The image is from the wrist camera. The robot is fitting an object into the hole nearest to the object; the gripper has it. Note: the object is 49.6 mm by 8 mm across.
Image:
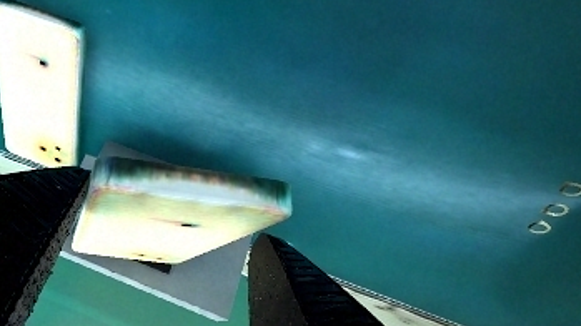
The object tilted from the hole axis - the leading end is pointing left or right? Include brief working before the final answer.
Leading end at [126, 249]
50 mm back along its center line: [145, 232]
If it were straight, that would be at [126, 229]
The difference has a component of 19.3 px right
At about 2.74 px/mm, that's 19.3 / 2.74 = 7.0 mm
Its rear end leans asin(7.0 / 50) = 8° that way, so its leading end points left
Final answer: Left

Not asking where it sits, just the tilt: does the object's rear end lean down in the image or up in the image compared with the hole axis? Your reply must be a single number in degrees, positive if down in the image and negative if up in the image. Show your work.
Leading end at [126, 249]
50 mm back along its center line: [145, 232]
If it were straight, that would be at [126, 229]
The difference has a component of 2.9 px down in the image
At about 2.8 px/mm, that's 2.9 / 2.8 = 1.0 mm
Its rear end leans asin(1.0 / 50) = 1° that way, so its leading end points up in the image
Final answer: 1

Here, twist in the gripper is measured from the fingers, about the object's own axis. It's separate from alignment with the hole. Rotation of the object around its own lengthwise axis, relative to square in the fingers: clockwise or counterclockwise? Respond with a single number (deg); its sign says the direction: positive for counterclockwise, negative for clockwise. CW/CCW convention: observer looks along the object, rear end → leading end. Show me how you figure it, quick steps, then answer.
Across its leading end, its midline runs from [76, 243] to [174, 255]
Square in the fingers, that would run from [79, 232] to [172, 266]
So it's rolled about 12° counterclockwise
Final answer: 12

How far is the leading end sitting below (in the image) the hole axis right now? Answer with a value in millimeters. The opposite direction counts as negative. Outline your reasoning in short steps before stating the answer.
Leading end at [126, 249], hole at [123, 245]
Gap along the axis ≈ 5.5 mm
Pushed straight in, it lands at [126, 251]
Its miss has a component of 5.7 px down in the image
Scale that way ≈ 2.21 px/mm
Offset = 5.7 / 2.21 = 2.6 mm
Final answer: 2.6

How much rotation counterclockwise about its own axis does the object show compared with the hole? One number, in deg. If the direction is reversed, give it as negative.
16

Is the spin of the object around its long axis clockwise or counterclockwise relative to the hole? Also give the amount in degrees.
Counterclockwise, 16°
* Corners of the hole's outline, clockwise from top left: [78, 216], [177, 256], [170, 275], [70, 234]
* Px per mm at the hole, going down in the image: 2.2
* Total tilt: 8°
